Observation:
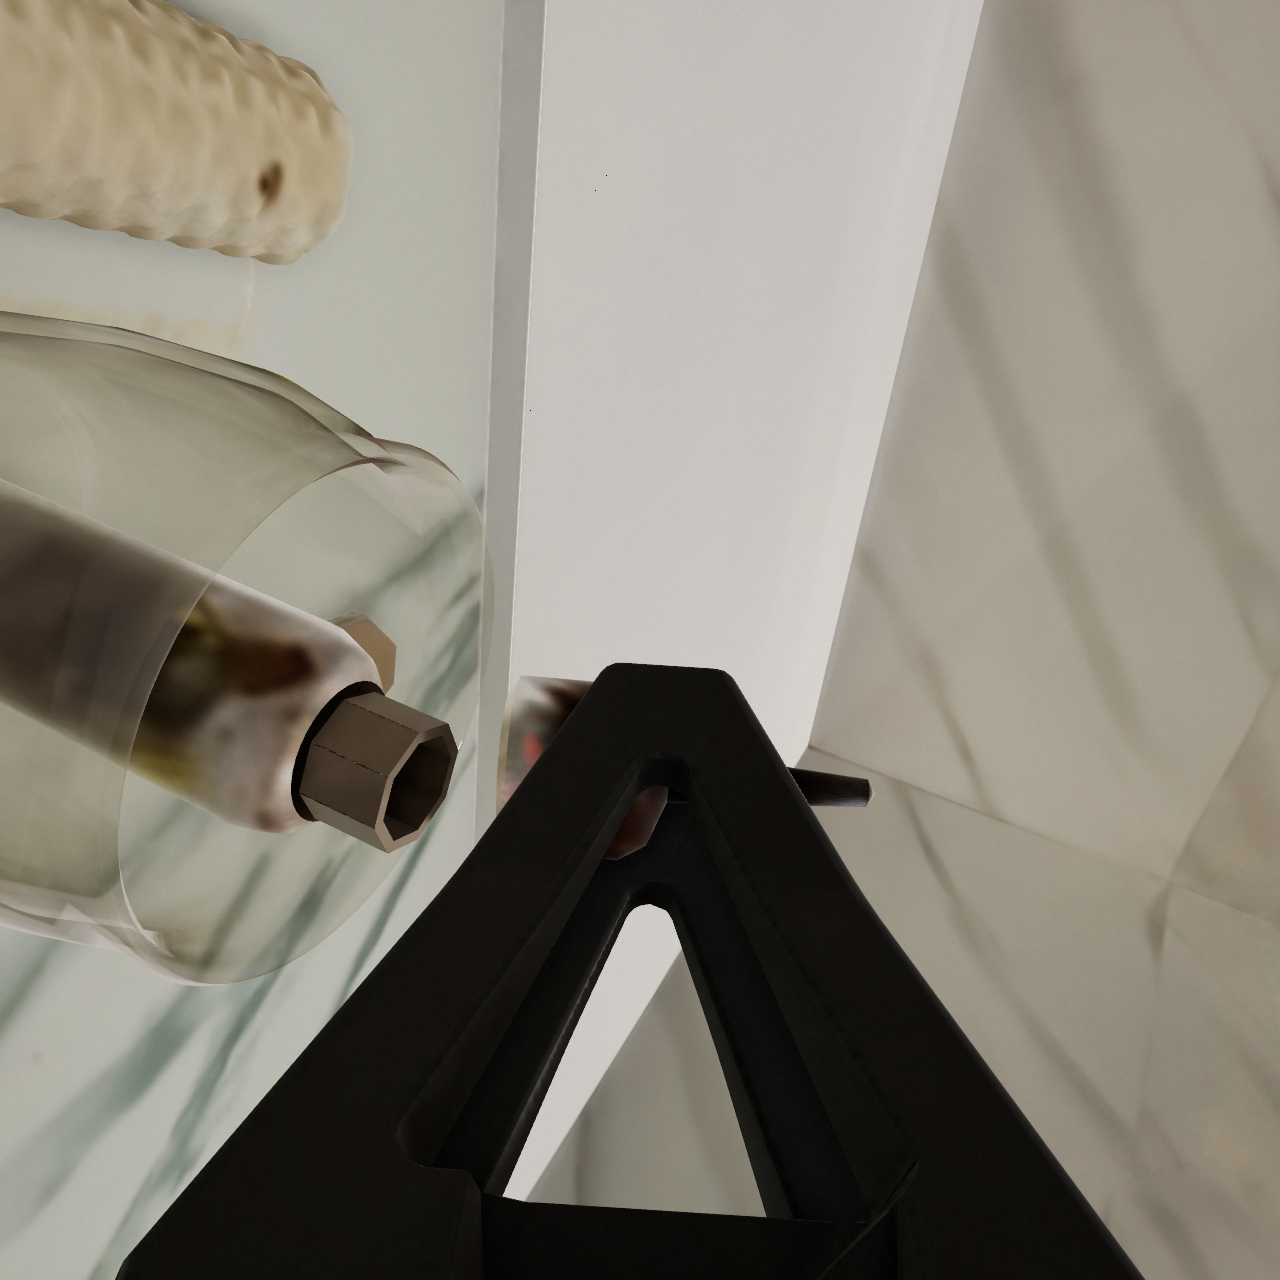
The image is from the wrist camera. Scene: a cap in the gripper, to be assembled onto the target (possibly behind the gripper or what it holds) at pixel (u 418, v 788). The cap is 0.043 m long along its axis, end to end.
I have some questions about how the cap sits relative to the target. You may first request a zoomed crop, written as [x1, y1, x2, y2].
[330, 380, 1060, 1110]
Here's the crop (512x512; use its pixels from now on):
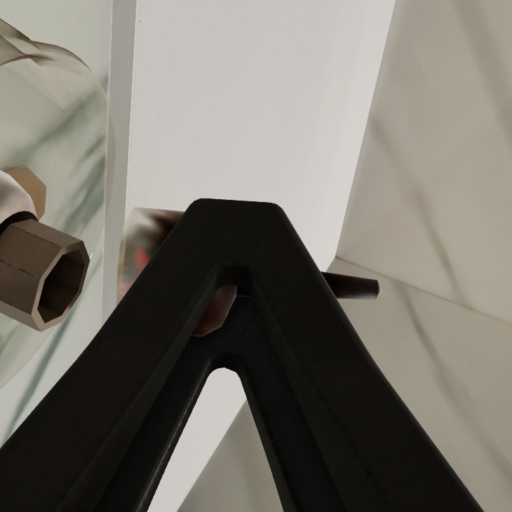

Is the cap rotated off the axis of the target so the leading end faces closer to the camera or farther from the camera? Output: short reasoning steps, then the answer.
If it were straight, the cap would be seen about 68° from end-on
It's seen about 83° from end-on
Its rear end leans 83 - 68 = 15° farther from the camera, so its leading end points closer to the camera
=> closer

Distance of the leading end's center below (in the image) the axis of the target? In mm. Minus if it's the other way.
-6.8

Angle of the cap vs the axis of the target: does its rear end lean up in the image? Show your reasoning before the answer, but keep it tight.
Leading end at (123, 267)
30 mm back along its center line: (302, 282)
If it were straight, that would be at (288, 338)
The difference has a component of 59.8 px up in the image
At about 6.26 px/mm, that's 59.8 / 6.26 = 9.6 mm
Its rear end leans asin(9.6 / 30) = 19° that way, so its leading end points down in the image
=> yes

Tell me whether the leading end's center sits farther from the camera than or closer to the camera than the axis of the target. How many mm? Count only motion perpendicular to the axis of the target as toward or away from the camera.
farther, 5.4 mm
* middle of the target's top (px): (62, 286)
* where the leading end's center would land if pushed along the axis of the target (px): (92, 254)
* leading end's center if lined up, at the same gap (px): (93, 300)
